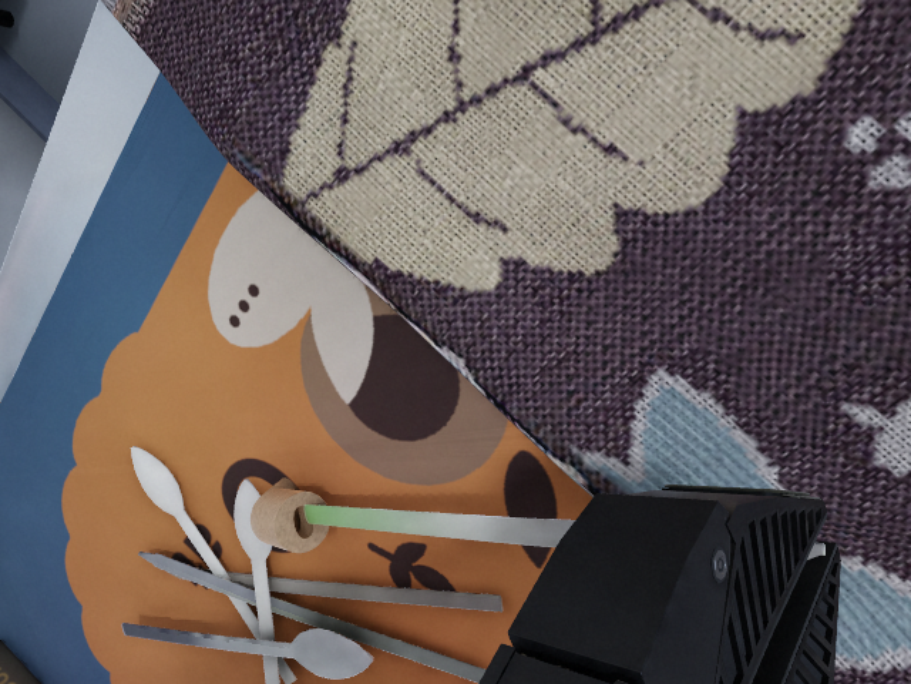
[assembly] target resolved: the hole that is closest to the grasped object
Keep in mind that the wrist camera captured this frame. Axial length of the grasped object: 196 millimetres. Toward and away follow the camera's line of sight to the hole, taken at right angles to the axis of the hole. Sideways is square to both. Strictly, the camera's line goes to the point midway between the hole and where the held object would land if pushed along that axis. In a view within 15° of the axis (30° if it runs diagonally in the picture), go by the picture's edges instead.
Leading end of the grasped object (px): (307, 514)
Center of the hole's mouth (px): (303, 522)
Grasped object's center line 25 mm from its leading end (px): (342, 516)
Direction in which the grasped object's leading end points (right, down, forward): [-0.73, 0.15, 0.67]
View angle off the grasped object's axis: 33.5°
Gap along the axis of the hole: 6.6 mm
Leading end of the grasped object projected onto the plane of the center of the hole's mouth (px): (301, 512)
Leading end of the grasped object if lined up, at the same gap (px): (309, 523)
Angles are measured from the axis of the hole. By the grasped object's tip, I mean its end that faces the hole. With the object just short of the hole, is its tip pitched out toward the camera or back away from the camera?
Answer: Out toward the camera
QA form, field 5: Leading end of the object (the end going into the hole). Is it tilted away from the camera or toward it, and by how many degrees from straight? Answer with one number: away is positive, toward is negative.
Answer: -9.6°
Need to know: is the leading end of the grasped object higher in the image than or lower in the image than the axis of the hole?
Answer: Higher
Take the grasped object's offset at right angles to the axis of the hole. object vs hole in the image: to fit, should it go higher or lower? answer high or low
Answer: low
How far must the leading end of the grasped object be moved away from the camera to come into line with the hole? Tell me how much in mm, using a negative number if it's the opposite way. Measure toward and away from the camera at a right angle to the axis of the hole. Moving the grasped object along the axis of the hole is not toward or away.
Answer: +2.2
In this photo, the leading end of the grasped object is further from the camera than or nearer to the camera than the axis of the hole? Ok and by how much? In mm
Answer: 2.2 mm nearer
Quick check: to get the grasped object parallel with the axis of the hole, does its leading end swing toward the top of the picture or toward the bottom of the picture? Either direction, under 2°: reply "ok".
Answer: Up
